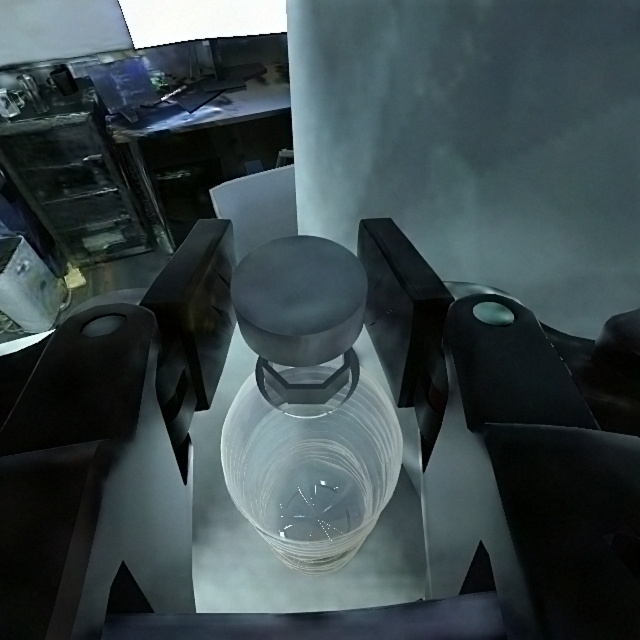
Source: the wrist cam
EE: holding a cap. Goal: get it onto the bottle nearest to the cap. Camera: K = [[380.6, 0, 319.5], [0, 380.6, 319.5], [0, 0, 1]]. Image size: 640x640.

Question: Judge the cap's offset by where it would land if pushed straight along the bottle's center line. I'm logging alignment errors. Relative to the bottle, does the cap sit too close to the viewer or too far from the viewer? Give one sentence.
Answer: It sits too far from the viewer.
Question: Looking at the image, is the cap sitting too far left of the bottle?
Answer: Yes
